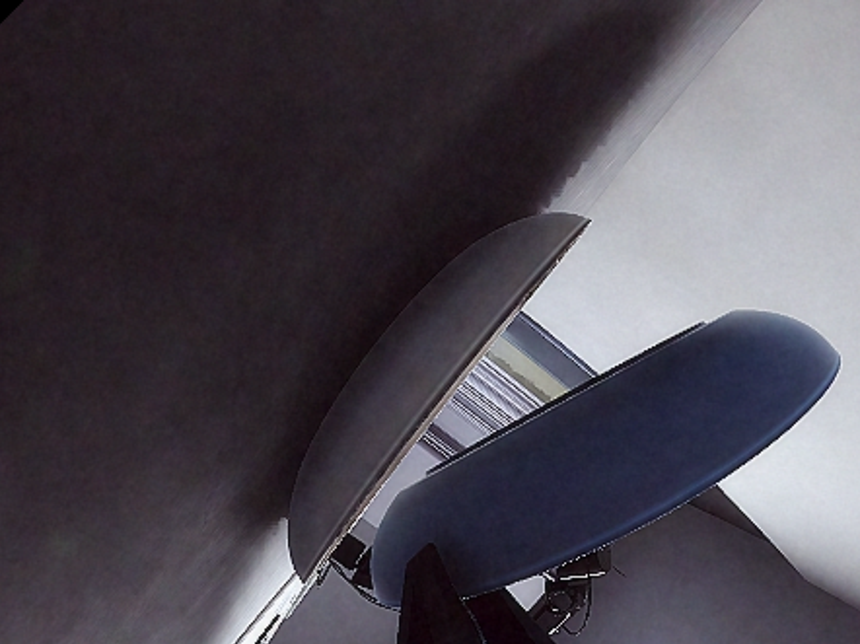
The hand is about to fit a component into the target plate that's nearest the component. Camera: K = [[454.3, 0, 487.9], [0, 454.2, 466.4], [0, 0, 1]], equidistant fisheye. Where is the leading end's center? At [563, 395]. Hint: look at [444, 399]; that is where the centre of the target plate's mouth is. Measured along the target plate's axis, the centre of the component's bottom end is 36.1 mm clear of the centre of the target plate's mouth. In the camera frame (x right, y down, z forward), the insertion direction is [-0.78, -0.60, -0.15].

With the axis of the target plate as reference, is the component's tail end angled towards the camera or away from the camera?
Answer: towards
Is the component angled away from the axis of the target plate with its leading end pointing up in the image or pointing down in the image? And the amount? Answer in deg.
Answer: up, 23°
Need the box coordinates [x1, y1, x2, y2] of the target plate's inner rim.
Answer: [308, 224, 584, 580]
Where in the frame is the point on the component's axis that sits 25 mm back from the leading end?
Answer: [593, 451]
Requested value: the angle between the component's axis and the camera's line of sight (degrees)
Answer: 90°
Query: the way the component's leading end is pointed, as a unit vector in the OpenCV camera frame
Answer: [-0.48, -0.87, -0.05]
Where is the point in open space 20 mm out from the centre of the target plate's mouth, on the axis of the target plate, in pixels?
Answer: [479, 426]
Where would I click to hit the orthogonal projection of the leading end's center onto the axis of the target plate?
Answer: [507, 447]
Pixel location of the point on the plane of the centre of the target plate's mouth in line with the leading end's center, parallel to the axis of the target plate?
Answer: [491, 337]
